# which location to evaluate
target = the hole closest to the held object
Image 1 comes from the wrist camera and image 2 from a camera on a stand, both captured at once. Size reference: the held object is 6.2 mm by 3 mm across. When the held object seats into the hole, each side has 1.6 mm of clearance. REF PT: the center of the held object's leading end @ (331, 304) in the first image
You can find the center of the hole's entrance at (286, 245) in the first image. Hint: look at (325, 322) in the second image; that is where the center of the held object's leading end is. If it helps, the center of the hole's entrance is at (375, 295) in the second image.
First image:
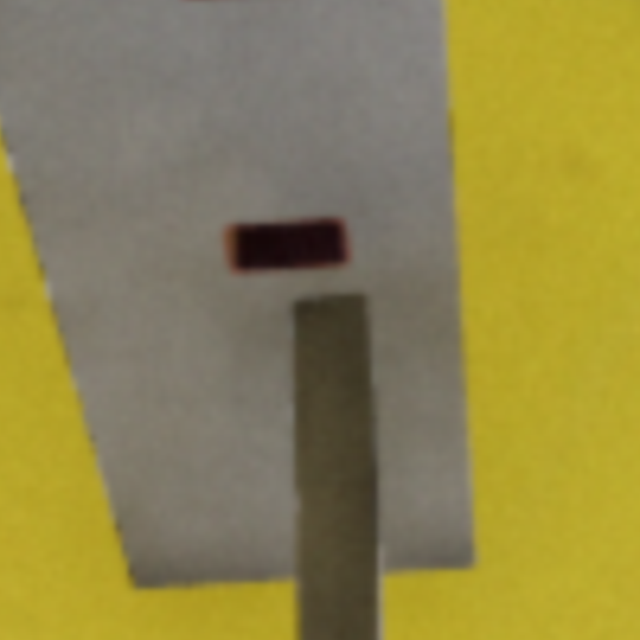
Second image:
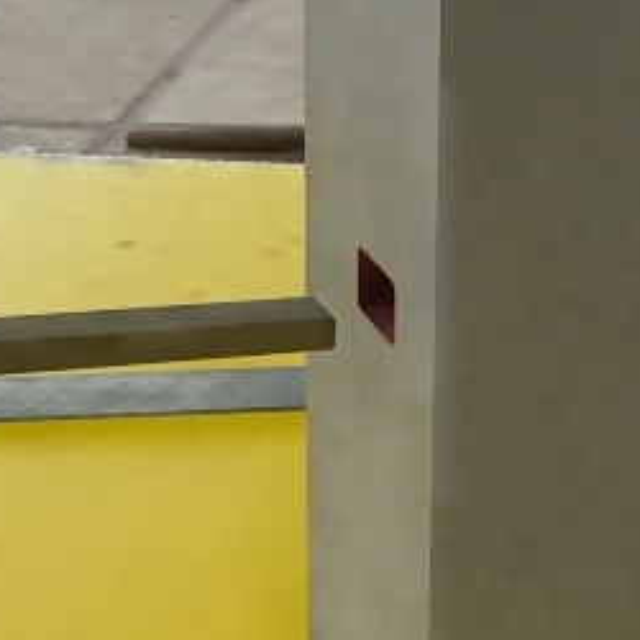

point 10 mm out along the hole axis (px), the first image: (289, 347)
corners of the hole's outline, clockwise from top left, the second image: (358, 244), (394, 284), (394, 348), (357, 306)
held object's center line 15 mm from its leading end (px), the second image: (159, 334)
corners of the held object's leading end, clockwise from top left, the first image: (290, 296), (367, 288), (371, 312), (296, 320)

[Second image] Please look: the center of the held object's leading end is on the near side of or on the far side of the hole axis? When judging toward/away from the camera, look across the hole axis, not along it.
near side

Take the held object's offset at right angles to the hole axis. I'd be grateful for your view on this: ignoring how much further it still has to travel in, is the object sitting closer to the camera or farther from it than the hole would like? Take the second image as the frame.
closer
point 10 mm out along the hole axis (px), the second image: (270, 311)
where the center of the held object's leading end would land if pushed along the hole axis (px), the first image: (329, 244)

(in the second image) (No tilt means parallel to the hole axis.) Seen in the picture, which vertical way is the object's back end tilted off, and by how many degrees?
Up, 4°

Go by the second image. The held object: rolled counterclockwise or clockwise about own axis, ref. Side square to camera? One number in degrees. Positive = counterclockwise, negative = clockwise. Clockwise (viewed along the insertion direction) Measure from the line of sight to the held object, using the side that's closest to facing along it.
-22
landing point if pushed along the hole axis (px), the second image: (389, 312)
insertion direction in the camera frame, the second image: [0.94, -0.10, 0.32]
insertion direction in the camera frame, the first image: [-0.04, -0.87, 0.49]
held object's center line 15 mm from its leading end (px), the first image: (335, 453)
